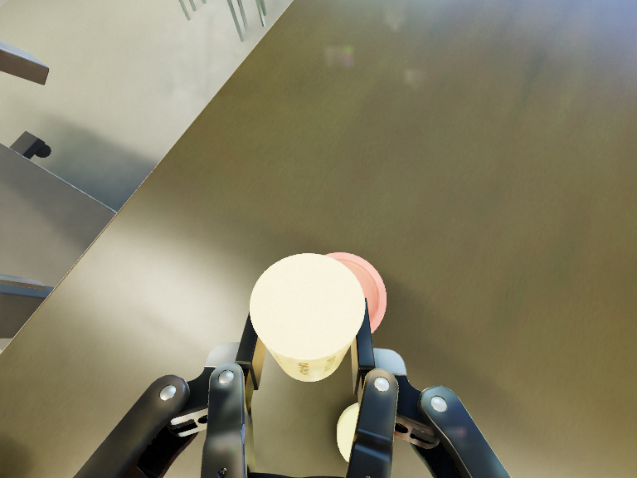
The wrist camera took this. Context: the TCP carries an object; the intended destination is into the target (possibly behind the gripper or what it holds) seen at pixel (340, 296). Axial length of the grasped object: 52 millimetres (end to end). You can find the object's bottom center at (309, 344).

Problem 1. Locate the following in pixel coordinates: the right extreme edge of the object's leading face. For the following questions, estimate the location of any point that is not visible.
(344, 345)

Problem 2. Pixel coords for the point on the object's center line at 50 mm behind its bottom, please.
(307, 302)

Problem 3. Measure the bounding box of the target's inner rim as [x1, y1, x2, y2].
[301, 258, 379, 337]

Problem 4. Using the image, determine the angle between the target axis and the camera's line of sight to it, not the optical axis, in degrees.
7 deg

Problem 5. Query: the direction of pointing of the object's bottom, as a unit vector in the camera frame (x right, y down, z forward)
[-0.01, 0.62, 0.79]

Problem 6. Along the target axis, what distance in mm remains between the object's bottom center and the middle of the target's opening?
Can't tell exactly when looking along the axis: about 5 to 24 mm. A look from the side would help.

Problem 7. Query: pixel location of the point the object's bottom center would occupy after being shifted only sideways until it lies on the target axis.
(340, 294)

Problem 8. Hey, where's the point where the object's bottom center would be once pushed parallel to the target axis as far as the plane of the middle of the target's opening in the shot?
(311, 343)

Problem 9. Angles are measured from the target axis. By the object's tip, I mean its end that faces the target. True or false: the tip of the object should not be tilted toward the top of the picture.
False

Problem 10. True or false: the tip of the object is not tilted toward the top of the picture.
True

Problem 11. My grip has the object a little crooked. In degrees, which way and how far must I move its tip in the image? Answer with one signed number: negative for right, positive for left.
-3°

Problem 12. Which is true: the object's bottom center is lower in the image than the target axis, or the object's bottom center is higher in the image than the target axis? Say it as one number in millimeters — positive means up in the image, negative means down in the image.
-26.1

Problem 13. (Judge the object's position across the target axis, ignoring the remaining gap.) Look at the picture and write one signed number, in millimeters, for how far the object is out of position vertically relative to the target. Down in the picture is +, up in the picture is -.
+26.1 mm

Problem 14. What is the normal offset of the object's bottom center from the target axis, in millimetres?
31.1 mm
